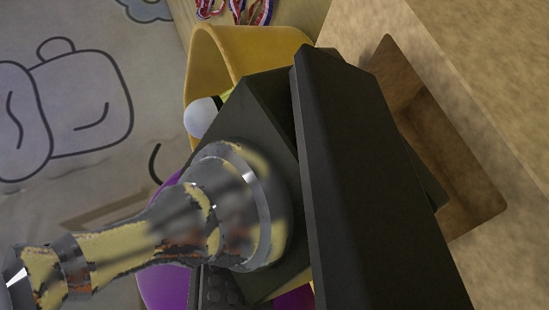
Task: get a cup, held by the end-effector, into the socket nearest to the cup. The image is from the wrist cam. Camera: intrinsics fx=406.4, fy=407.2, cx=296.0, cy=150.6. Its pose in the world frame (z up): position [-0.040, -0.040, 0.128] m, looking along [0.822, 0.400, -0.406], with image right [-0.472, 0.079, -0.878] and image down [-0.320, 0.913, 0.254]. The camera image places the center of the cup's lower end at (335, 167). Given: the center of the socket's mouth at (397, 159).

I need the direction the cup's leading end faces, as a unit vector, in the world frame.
[0.35, 0.17, -0.92]
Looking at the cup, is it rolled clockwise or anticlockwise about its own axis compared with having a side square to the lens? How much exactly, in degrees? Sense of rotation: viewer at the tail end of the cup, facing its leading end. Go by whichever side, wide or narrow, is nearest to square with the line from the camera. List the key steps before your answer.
Across its leading end, its midline runs from (288, 100) to (387, 242)
Square to the camera, that would run from (304, 86) to (366, 250)
So it's rolled about 18° anticlockwise
Final answer: anticlockwise, 18°
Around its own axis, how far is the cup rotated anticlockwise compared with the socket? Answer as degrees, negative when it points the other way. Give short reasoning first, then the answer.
Across its leading end, its midline runs from (288, 100) to (387, 242)
Matched to the socket, that would run from (288, 100) to (388, 242)
So it's rolled about 1° clockwise
Final answer: -1
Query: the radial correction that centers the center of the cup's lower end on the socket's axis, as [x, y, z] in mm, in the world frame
[-10.3, -2.3, 0.0]
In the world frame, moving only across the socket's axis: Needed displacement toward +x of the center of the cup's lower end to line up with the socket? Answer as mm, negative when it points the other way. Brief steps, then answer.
Move toward the bottom of the picture ≈ 3.4 mm, along [-0.52, 0.86, 0.00]
Move further from the camera ≈ -9.9 mm, along [0.86, 0.52, 0.00]
x: 3.4 × -0.52 + -9.9 × 0.86 = -10.3 mm
Final answer: -10.3
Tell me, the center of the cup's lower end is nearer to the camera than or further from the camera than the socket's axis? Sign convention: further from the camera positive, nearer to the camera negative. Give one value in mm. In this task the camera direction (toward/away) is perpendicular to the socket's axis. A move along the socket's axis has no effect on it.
9.9
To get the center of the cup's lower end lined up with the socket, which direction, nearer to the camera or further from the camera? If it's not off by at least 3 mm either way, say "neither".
nearer
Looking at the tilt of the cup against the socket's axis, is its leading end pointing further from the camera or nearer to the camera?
further
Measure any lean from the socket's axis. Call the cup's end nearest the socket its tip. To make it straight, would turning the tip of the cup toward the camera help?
Yes
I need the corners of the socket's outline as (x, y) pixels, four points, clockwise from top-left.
(386, 30), (510, 207), (405, 267), (330, 130)
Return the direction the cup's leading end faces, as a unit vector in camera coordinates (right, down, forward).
[0.66, -0.19, 0.73]
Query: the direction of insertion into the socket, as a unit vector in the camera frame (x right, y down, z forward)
[0.88, -0.25, 0.41]
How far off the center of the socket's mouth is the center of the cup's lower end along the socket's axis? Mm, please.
14.5 mm
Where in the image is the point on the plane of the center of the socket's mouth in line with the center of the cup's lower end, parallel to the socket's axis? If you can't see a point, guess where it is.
(374, 154)
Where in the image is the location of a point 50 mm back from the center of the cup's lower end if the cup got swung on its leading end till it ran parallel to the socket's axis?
(163, 222)
